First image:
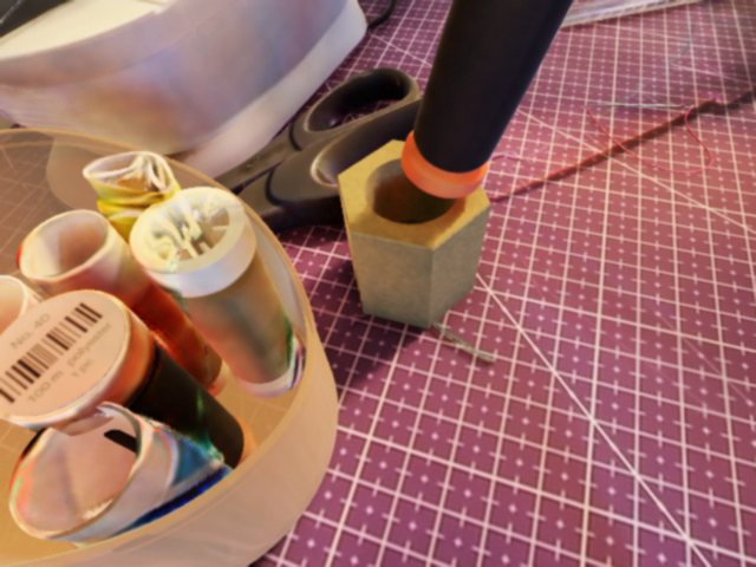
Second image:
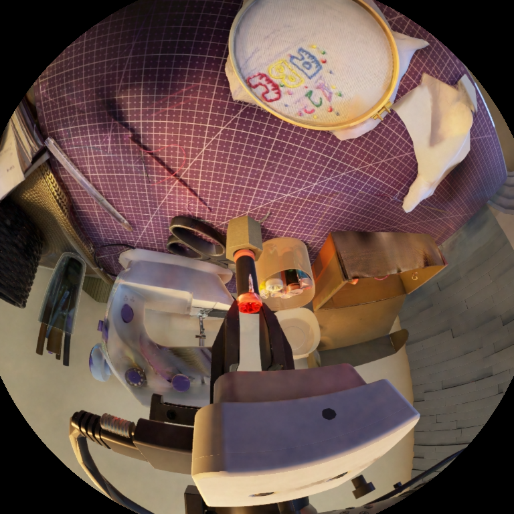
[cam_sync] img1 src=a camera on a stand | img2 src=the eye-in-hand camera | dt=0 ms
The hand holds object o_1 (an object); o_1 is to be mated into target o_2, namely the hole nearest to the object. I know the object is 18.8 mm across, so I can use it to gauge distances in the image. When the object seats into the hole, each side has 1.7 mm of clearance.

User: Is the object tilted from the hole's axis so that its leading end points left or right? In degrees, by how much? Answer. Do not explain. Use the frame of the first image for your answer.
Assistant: 14 degrees left

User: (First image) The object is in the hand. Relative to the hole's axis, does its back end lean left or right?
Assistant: right

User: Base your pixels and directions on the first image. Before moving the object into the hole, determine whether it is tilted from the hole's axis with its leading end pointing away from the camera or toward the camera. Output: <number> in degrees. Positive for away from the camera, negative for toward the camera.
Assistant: 2

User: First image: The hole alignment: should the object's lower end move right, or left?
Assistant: left

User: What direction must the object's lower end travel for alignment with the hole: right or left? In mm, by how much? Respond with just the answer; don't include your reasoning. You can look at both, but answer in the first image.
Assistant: 7 mm left
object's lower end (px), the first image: (441, 166)
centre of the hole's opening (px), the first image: (410, 188)
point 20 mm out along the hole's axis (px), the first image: (410, 114)
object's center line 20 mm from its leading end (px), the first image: (474, 87)
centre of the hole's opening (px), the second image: (244, 254)
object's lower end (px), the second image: (244, 256)
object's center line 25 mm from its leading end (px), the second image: (246, 277)
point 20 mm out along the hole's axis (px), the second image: (244, 273)
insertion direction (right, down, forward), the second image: [-0.07, -0.84, 0.53]
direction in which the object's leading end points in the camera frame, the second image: [-0.11, -0.69, 0.72]
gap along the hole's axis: 7 mm
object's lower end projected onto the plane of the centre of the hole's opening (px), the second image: (244, 250)
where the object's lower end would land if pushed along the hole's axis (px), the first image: (440, 188)

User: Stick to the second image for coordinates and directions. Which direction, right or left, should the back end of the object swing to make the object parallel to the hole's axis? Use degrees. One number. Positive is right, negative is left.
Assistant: -2
